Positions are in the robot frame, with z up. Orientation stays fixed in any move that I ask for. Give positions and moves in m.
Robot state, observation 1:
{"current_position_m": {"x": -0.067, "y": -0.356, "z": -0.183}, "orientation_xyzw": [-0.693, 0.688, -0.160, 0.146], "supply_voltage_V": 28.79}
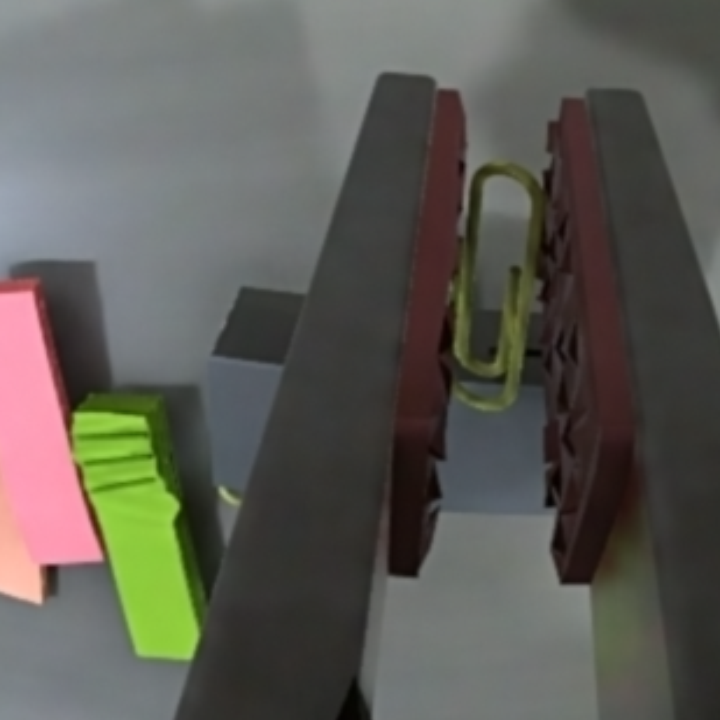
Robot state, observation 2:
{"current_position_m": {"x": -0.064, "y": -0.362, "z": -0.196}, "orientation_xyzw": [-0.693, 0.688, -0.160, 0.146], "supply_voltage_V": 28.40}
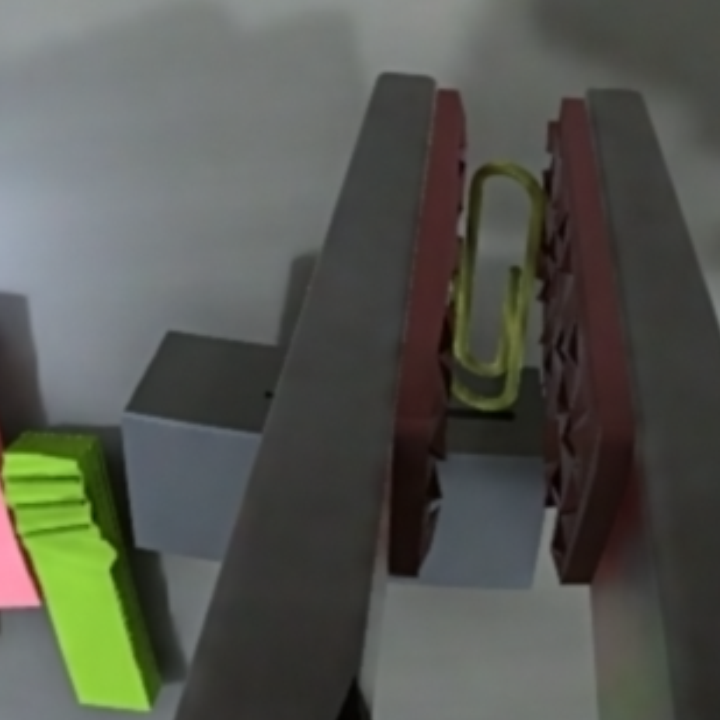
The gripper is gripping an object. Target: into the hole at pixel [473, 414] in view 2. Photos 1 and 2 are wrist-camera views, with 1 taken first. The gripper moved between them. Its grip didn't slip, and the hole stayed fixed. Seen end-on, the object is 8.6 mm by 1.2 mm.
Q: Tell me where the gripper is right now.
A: {"x": -0.064, "y": -0.362, "z": -0.196}
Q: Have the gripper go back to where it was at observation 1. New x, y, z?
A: {"x": -0.067, "y": -0.356, "z": -0.183}
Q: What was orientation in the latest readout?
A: [-0.693, 0.688, -0.160, 0.146]
